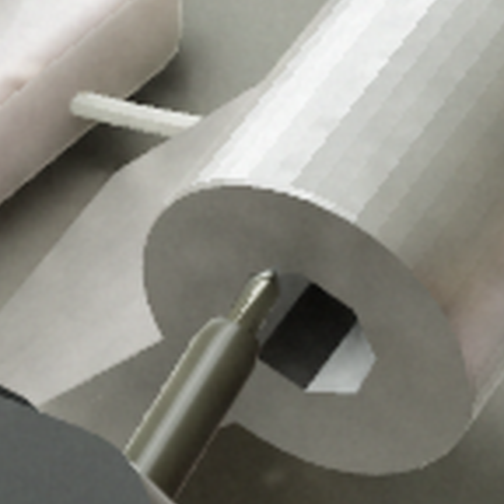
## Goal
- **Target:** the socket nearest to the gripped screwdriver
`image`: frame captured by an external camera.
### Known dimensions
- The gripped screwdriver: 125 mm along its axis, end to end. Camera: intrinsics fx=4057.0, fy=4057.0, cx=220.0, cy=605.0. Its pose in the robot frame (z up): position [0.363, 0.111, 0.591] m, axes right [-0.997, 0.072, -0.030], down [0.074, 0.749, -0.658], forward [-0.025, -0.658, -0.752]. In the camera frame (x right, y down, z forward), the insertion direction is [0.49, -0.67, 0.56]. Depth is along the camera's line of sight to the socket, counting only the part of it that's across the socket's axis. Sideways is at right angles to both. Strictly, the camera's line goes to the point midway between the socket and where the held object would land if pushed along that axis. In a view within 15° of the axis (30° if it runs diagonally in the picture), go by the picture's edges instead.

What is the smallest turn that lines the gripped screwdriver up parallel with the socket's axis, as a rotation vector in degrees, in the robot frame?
[11, -7, 1]
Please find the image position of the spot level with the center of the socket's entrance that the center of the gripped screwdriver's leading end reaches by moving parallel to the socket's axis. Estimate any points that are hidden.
(282, 259)
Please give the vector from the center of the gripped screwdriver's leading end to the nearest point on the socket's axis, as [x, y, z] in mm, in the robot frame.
[-1.5, 1.0, -7.9]
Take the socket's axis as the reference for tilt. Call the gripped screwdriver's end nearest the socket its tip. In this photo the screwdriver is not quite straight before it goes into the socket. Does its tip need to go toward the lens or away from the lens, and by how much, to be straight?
Away from the lens, 12°
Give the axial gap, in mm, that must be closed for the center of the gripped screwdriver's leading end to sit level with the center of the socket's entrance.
0 mm
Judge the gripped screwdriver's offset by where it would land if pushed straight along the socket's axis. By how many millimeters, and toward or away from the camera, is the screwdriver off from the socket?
6 mm toward the camera.
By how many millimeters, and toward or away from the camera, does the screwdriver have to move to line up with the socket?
6 mm away from the camera.
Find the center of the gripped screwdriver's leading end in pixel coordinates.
(280, 261)
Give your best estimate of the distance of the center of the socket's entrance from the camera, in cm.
34.3 cm
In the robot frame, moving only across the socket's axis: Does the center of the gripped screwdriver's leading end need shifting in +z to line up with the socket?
no
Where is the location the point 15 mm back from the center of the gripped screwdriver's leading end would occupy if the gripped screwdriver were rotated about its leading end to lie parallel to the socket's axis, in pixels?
(192, 376)
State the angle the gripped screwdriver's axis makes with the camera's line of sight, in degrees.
63
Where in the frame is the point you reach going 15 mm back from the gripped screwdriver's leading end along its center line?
(194, 402)
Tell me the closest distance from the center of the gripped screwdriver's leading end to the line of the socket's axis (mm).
8
